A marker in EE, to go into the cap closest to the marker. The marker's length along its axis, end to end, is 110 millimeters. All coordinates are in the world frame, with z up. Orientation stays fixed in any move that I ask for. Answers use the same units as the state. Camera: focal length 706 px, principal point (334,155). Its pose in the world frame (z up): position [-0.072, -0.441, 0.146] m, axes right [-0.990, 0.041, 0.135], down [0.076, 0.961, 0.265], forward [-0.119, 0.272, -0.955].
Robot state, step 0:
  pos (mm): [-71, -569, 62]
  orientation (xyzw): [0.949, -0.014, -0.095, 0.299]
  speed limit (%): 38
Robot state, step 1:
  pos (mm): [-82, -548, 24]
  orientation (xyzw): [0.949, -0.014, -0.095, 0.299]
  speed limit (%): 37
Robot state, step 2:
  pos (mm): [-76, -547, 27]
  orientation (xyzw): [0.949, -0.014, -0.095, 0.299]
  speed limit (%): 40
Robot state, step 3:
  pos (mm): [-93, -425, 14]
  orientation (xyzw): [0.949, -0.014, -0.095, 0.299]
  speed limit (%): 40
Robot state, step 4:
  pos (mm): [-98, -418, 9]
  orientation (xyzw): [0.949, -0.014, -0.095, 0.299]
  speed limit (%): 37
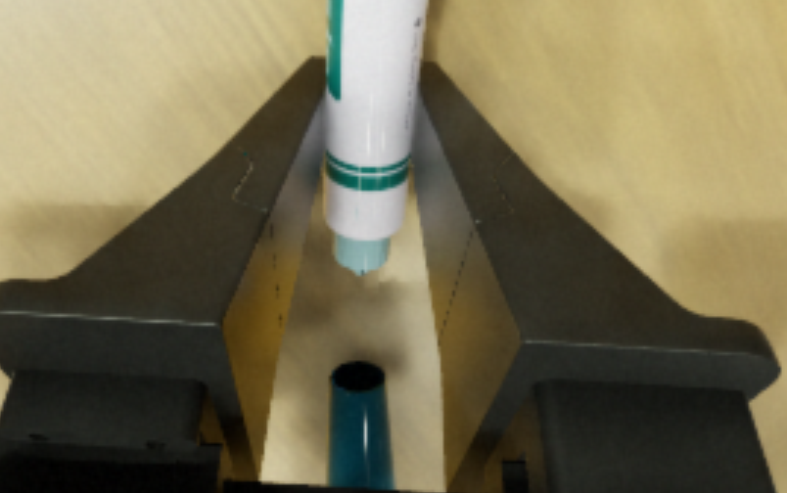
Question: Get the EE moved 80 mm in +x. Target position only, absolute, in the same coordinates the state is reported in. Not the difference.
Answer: [-18, -418, 9]
